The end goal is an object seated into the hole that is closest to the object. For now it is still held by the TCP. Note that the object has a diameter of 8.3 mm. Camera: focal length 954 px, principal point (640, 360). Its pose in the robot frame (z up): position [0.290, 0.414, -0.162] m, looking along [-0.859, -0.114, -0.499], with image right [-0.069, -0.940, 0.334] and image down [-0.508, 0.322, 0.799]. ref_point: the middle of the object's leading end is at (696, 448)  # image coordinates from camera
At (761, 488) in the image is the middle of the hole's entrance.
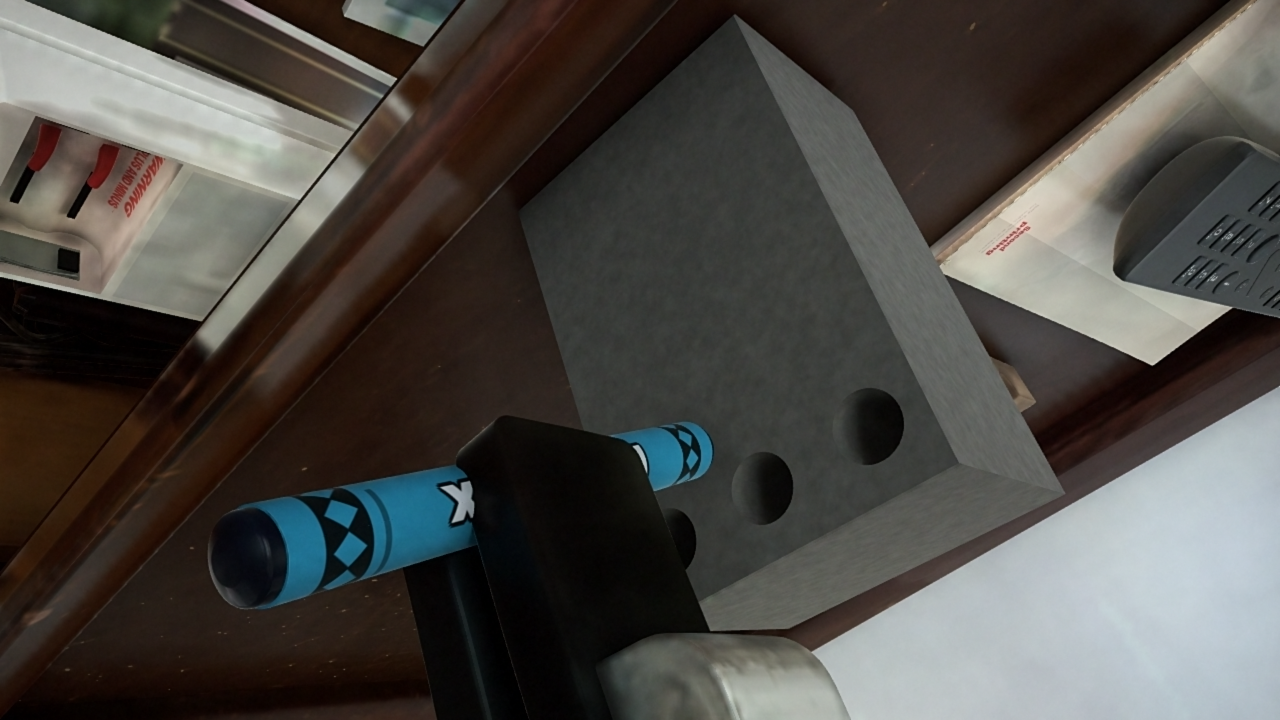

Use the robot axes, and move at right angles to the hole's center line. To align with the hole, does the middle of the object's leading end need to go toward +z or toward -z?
+z

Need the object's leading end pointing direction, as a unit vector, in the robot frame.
[-0.75, -0.60, -0.28]

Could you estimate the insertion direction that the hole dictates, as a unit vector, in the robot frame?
[-0.78, -0.63, 0.00]

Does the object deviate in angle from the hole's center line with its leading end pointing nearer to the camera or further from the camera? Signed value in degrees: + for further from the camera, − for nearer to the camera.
11

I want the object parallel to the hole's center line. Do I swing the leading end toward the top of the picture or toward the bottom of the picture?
Down

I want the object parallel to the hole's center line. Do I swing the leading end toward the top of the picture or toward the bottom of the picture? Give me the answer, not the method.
Down
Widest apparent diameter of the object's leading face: 49 px
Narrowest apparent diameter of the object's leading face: 43 px
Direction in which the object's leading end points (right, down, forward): [0.52, -0.04, 0.86]
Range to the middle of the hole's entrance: 15.4 cm

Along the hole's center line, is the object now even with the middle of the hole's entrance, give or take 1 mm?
No
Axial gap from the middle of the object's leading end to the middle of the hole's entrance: 18 mm
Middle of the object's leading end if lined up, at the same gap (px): (694, 476)
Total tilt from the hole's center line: 16°
